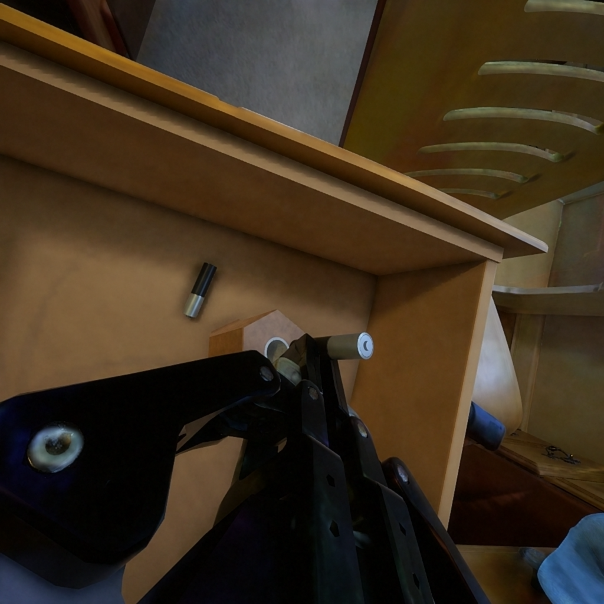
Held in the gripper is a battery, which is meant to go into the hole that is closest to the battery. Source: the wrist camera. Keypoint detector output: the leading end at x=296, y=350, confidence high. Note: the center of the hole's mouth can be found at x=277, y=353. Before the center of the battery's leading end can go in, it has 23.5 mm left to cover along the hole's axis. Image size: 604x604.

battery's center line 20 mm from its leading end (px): x=324, y=348
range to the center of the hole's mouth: 16.7 cm
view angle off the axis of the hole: 36.6°
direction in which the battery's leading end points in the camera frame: [-0.67, 0.16, 0.73]
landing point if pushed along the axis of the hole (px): x=269, y=353

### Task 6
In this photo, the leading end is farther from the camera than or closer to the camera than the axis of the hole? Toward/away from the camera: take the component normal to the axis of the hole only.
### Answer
closer

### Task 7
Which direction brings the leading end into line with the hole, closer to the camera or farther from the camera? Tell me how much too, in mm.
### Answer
5.9 mm farther
